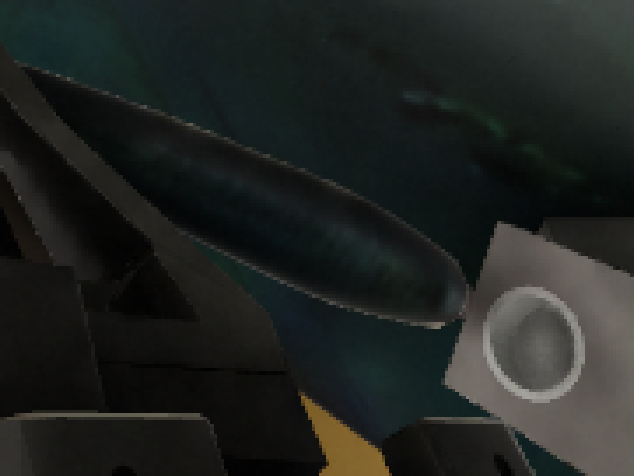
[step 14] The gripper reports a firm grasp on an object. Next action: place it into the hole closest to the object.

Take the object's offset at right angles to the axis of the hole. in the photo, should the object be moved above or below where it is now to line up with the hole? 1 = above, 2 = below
2
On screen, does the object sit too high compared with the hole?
Yes
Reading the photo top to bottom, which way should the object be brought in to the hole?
Toward the bottom
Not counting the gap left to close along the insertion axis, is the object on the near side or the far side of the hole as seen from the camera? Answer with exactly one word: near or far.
far
